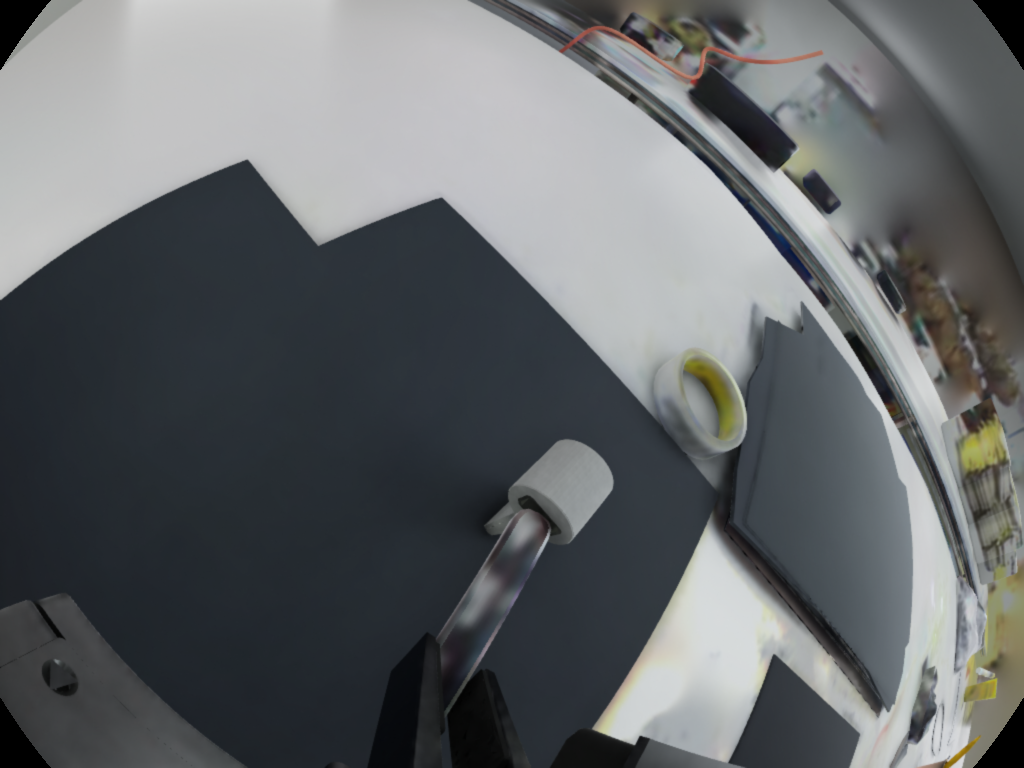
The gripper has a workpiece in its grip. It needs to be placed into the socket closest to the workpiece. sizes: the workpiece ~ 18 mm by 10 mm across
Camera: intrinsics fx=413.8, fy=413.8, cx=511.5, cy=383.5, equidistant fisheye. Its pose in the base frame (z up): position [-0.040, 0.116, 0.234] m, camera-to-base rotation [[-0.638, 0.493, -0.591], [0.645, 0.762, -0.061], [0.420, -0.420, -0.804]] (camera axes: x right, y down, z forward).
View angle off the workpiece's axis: 63°

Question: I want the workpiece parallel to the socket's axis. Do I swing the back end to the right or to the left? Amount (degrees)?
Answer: 13° left

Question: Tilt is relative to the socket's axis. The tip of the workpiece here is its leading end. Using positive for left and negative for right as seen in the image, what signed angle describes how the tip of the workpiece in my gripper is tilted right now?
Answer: 13°
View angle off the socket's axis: 64°

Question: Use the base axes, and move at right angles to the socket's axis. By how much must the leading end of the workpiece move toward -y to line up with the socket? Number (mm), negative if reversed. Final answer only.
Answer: -1.1
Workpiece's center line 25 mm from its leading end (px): [511, 561]
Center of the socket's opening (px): [538, 516]
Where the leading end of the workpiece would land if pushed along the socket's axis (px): [538, 514]
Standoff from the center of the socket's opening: 1.0 mm

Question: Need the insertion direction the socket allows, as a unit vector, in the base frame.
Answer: [-1.00, 0.00, 0.00]
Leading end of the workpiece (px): [537, 515]

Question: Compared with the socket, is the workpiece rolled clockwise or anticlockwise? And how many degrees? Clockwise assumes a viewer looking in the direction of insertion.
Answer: 9° anticlockwise

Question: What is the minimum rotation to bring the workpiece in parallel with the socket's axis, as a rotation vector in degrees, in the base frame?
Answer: [0, 5, -12]
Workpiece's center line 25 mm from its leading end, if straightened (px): [500, 553]
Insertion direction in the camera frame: [0.64, -0.49, 0.59]

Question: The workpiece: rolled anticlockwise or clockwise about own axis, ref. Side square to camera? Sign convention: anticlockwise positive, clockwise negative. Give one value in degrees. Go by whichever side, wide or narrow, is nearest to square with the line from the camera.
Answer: -12

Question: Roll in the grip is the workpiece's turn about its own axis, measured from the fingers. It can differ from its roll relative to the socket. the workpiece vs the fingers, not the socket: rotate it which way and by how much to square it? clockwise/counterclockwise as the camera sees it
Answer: clockwise, 8°

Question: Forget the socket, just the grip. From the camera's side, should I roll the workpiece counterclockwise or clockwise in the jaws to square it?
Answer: clockwise

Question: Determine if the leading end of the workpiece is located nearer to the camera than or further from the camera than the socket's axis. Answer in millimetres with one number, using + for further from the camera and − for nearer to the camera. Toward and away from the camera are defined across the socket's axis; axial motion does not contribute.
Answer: -1.2
